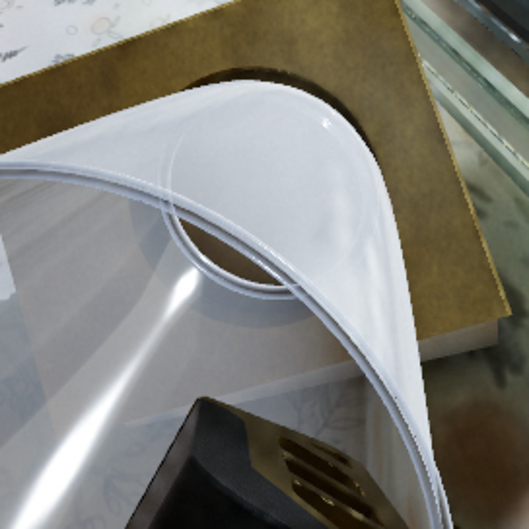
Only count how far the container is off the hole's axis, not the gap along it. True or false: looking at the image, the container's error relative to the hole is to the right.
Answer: True

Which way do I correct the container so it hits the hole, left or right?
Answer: left

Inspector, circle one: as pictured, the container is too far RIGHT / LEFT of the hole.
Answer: Right

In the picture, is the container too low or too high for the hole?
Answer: It's too high in the picture.

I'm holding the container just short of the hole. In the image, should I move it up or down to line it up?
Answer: down

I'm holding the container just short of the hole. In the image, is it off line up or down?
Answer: up

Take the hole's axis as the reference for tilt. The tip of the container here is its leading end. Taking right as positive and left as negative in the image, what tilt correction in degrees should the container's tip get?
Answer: -4.7°

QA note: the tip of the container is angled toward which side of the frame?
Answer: Right

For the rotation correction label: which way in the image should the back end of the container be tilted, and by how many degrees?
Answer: Right, 4.7°

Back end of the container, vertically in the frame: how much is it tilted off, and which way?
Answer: 16.0°, down

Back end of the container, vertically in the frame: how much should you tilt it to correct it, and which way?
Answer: 16.0°, up

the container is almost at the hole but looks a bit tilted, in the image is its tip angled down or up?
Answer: its tip is angled up.
